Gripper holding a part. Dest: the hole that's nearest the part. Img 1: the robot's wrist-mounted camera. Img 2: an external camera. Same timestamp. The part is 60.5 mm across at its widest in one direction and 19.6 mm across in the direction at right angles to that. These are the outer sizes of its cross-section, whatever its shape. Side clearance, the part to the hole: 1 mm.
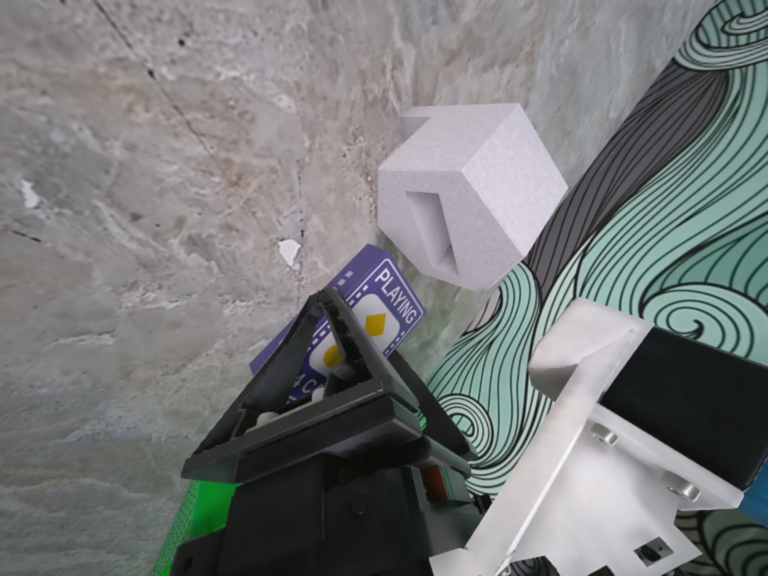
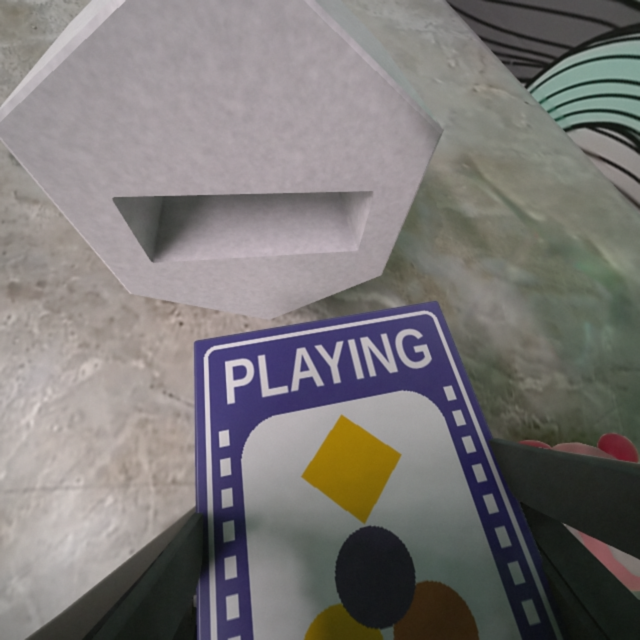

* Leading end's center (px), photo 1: (399, 280)
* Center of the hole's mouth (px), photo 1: (434, 237)
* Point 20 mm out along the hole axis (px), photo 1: (415, 261)
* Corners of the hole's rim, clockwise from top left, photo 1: (404, 190), (438, 193), (459, 276), (432, 268)
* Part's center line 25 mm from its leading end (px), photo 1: (373, 309)
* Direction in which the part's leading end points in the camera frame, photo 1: [0.66, -0.72, 0.22]
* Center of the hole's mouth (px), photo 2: (257, 228)
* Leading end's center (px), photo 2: (319, 333)
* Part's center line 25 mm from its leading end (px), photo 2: (339, 429)
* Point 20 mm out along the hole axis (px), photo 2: (261, 287)
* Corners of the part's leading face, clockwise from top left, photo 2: (192, 339), (438, 298), (412, 328), (218, 362)
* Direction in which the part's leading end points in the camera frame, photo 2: [-0.19, -0.90, 0.39]
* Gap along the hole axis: 27.5 mm
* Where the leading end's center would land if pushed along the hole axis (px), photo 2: (306, 257)
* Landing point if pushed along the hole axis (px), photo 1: (424, 250)

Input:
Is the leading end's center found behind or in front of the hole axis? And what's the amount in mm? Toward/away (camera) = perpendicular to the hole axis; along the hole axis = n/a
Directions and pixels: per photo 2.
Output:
13.6 mm behind

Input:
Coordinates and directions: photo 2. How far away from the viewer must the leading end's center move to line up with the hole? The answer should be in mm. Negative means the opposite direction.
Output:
-13.6

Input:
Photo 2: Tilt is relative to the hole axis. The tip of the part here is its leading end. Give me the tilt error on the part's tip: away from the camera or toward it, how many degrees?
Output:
Toward the camera, 6°

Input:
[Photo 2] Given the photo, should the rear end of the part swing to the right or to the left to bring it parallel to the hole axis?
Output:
Left

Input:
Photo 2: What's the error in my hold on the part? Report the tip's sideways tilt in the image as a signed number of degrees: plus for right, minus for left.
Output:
-2°

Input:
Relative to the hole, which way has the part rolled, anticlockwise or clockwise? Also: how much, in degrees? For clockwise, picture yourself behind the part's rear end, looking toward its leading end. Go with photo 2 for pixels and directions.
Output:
5° anticlockwise

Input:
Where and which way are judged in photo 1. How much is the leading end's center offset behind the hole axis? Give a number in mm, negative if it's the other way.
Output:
19.0

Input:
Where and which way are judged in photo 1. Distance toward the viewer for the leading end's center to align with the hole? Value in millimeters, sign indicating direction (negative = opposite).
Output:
19.0
